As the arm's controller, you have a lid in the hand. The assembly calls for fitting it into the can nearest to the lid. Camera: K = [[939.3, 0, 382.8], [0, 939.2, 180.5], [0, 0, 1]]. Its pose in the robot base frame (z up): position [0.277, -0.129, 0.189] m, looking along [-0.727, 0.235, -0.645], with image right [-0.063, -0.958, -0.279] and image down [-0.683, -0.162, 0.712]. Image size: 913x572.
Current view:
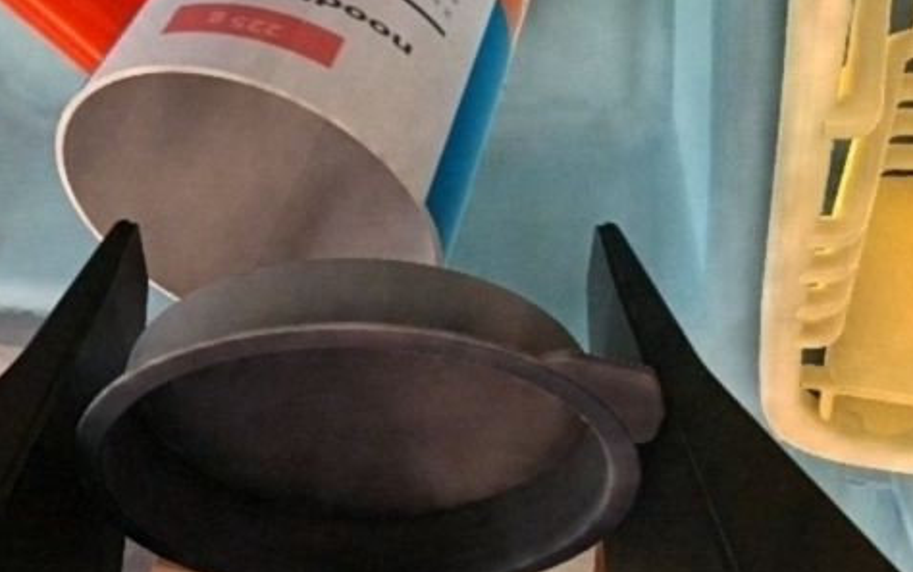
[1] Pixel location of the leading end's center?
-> (360, 405)
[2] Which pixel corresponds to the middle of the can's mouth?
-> (245, 224)
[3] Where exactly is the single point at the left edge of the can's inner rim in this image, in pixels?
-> (60, 147)
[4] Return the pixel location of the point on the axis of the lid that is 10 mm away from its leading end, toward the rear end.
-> (357, 478)
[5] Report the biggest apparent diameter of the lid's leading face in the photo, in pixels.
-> 468 px
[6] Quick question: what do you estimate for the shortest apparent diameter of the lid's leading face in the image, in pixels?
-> 252 px
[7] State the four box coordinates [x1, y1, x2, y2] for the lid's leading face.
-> [126, 257, 594, 510]
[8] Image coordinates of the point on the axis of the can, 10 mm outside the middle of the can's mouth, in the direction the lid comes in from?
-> (219, 275)
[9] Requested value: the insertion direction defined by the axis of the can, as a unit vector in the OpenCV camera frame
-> [0.28, -0.71, 0.64]
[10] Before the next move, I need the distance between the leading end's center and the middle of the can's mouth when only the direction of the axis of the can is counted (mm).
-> 25 mm
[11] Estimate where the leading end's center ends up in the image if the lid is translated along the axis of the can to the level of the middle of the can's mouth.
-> (412, 253)
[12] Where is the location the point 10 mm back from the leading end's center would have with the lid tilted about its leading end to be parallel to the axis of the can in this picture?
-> (336, 477)
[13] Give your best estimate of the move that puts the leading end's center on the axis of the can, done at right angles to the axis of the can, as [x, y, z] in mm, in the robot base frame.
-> [-0.5, 26.4, 0.0]
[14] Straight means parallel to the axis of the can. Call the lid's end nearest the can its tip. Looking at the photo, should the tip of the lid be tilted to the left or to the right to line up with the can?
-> To the right.
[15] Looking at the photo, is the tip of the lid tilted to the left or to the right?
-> To the left.
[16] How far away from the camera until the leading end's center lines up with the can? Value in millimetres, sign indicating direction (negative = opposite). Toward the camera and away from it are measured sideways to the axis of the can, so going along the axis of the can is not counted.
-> 10
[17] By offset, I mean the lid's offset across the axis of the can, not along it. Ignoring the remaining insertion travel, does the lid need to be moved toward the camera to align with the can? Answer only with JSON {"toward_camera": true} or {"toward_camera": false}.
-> {"toward_camera": false}
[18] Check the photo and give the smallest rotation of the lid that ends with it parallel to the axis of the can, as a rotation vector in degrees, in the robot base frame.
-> [-15, -2, 0]
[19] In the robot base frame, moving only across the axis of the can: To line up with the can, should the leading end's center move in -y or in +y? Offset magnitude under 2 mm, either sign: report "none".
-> +y
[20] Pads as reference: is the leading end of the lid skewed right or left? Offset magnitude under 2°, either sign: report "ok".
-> ok
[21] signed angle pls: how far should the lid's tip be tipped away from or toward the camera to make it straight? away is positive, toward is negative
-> -7°
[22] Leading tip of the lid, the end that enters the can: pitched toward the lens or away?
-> Away
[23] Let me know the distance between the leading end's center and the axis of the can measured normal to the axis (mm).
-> 26 mm
